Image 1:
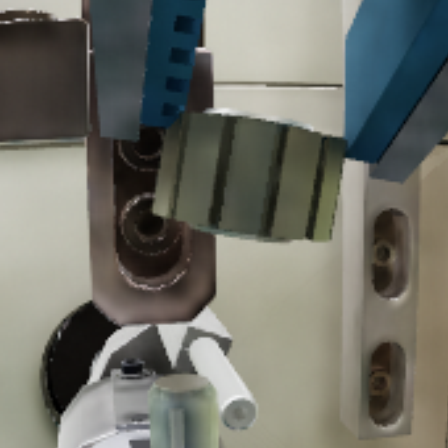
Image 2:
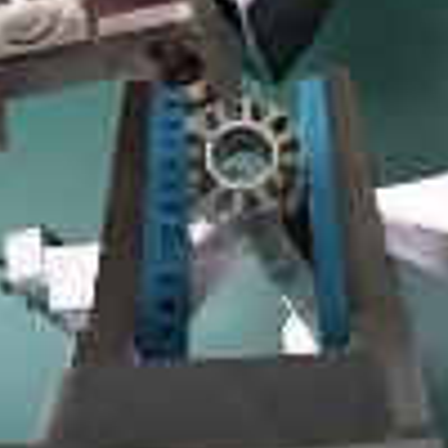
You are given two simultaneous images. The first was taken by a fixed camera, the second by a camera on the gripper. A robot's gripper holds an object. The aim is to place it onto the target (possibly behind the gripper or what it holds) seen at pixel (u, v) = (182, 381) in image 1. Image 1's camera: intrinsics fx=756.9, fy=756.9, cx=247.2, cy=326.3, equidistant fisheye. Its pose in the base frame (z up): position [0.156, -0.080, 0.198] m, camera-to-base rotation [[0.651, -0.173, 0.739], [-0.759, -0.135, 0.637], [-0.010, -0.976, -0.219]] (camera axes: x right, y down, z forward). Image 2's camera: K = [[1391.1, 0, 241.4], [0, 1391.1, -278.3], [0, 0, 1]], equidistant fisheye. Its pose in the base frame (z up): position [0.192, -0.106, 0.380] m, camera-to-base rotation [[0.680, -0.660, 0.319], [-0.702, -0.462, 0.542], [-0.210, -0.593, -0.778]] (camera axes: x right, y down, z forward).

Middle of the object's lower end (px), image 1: (239, 234)
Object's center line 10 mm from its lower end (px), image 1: (256, 131)
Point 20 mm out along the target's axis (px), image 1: (177, 190)
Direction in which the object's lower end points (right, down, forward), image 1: [-0.16, 0.97, 0.20]
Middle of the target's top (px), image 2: (228, 189)
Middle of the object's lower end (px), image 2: (244, 180)
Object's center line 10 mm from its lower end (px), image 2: (242, 157)
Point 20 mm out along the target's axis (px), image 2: (197, 148)
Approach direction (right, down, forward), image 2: [0.21, 0.59, 0.78]
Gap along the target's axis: 0.0158 m
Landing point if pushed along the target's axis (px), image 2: (266, 211)
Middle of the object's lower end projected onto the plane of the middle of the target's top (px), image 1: (241, 391)
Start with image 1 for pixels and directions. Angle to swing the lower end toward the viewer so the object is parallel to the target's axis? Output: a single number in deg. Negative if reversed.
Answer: -0.4
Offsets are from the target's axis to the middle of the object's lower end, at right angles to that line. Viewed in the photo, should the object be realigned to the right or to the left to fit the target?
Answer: Left
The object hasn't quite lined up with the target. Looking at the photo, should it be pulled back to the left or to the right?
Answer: It should be pulled back to the left.
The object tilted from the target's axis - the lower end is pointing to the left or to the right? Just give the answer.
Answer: Left
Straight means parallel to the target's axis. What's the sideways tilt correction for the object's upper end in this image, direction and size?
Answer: Left, 9.8°
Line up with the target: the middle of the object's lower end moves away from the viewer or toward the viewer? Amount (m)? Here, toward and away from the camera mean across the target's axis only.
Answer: Away, 0.0039 m
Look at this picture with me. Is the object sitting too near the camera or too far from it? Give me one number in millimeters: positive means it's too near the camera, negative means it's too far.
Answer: +3.9 mm
